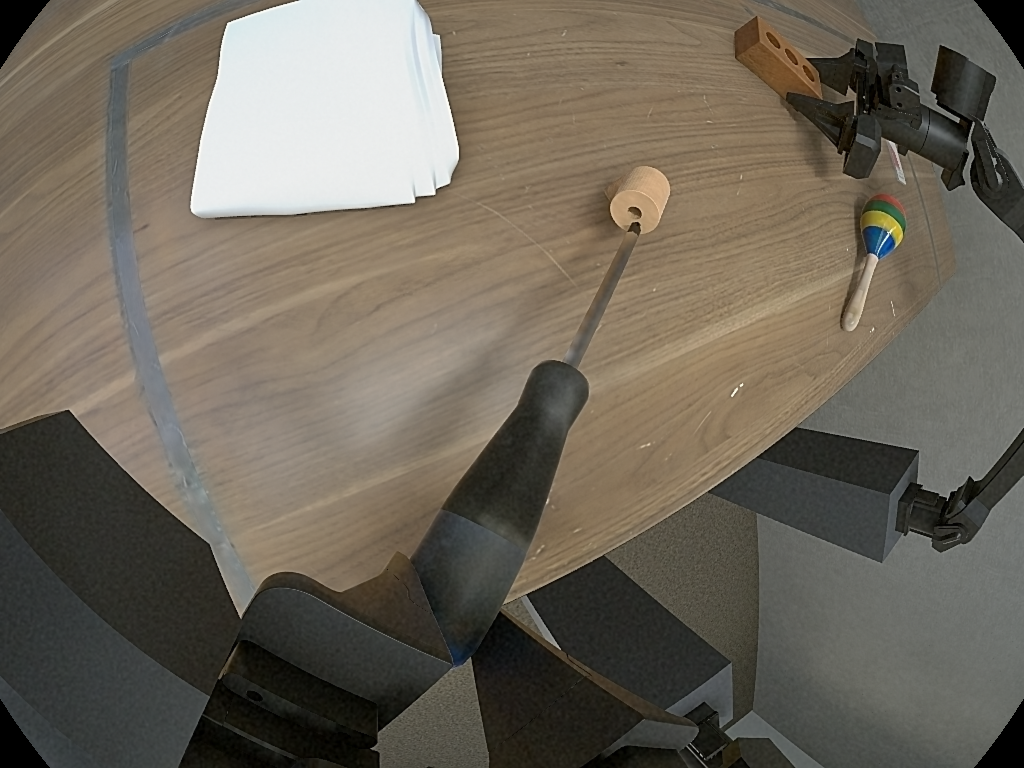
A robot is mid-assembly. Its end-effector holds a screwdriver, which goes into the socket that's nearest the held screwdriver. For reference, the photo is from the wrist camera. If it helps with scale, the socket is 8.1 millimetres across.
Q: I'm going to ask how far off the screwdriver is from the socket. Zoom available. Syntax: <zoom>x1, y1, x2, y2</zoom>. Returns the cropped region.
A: <zoom>590, 170, 690, 270</zoom>
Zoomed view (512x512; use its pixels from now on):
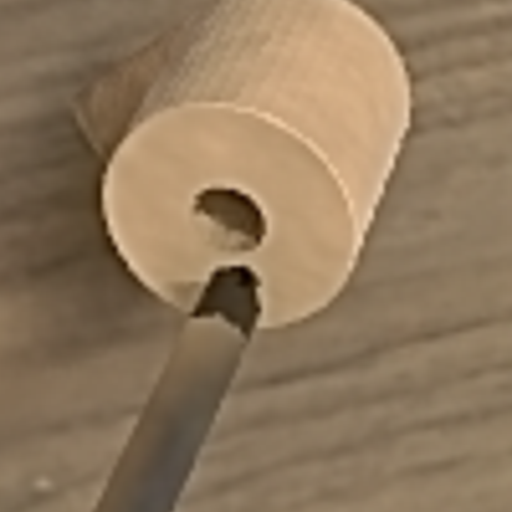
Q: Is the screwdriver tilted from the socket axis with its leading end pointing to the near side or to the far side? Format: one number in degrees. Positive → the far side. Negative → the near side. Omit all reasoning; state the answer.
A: 0
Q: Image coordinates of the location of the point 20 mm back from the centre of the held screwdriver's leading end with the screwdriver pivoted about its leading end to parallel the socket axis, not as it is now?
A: [197, 375]
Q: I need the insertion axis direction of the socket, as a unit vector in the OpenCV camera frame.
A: [0.45, -0.77, 0.46]
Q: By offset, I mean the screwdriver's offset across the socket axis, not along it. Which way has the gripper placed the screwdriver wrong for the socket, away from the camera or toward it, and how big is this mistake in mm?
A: Away from the camera, 4.6 mm.
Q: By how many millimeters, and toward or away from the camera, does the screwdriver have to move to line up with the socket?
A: 4.6 mm toward the camera.
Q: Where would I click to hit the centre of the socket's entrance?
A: [227, 220]
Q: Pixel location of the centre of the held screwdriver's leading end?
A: [245, 273]
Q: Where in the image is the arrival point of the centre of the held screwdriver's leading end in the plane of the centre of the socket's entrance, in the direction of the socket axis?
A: [247, 269]
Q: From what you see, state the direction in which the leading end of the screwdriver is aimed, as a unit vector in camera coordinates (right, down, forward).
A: [0.44, -0.77, 0.46]
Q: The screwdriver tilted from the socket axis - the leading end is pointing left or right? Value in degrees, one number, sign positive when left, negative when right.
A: 0
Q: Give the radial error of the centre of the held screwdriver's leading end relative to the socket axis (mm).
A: 6.1
